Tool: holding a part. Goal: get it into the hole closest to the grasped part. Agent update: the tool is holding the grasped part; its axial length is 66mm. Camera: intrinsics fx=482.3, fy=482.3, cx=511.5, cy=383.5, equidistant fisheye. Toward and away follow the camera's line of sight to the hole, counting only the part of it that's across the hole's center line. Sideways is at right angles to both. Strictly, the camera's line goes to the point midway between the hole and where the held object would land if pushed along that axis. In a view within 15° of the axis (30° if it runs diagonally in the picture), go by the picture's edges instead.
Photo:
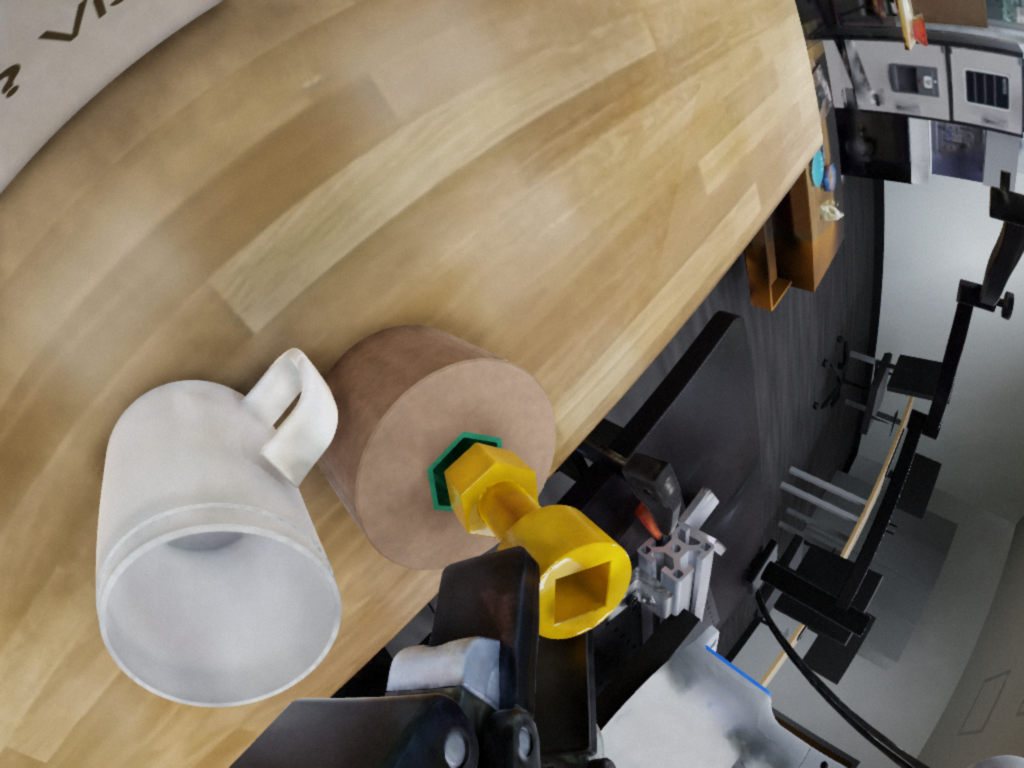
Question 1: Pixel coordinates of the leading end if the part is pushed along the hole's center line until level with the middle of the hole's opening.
(471, 470)
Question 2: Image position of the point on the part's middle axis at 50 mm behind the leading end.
(549, 559)
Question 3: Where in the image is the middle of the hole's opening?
(467, 474)
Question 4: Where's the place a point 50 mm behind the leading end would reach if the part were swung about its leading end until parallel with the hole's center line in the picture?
(584, 559)
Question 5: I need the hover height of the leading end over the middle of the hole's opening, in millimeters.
6.7 mm
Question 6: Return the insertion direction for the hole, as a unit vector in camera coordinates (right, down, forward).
[-0.61, -0.31, 0.73]
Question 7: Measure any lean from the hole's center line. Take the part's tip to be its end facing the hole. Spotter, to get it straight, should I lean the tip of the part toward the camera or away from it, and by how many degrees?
Toward the camera, 13.6°
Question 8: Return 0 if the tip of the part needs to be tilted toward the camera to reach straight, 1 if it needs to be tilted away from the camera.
0
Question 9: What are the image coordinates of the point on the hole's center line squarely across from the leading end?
(478, 482)
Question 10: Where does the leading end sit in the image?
(481, 479)
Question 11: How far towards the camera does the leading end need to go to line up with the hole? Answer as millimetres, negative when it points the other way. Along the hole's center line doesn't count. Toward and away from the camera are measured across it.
0.2
